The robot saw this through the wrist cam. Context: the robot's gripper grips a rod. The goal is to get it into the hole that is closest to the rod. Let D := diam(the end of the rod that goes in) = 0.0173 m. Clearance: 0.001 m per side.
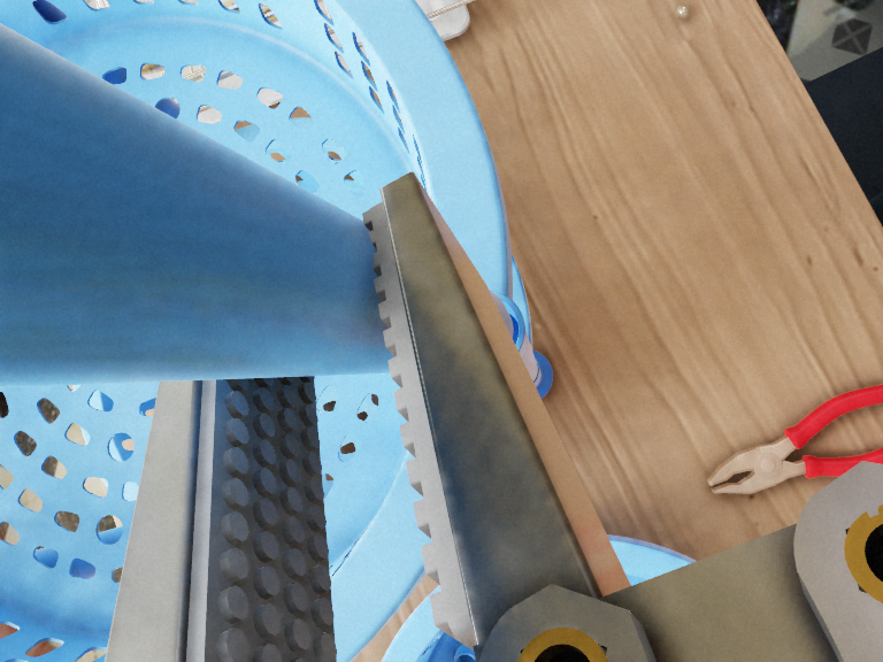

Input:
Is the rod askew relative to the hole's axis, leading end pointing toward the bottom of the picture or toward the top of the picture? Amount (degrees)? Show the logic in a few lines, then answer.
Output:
Leading end at [482, 330]
50 mm back along its center line: [433, 319]
If it were straight, that would be at [459, 305]
The difference has a component of 12.6 px toward the bottom of the picture
At about 4.88 px/mm, that's 12.6 / 4.88 = 2.6 mm
Its tail end leans asin(2.6 / 50) = 3° that way, so its leading end points toward the top of the picture
Final answer: 3° up
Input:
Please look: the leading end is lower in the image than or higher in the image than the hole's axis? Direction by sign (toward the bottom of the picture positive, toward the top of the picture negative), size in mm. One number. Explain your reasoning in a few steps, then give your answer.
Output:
Leading end at [482, 330], hole at [483, 330]
Gap along the axis ≈ 3.6 mm
Pushed straight in, it lands at [483, 331]
Its miss has a component of 1.5 px toward the bottom of the picture
Scale that way ≈ 3.62 px/mm
Offset = 1.5 / 3.62 = 0.4 mm
Final answer: 0.4
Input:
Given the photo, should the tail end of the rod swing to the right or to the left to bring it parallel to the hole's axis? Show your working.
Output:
Leading end at [482, 330]
50 mm back along its center line: [433, 319]
If it were straight, that would be at [459, 305]
The difference has a component of 25.7 px to the left
At about 4.87 px/mm, that's 25.7 / 4.87 = 5.3 mm
Its tail end leans asin(5.3 / 50) = 6° that way, so its leading end points to the right
Final answer: right
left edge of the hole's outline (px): [447, 330]
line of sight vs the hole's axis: 8°
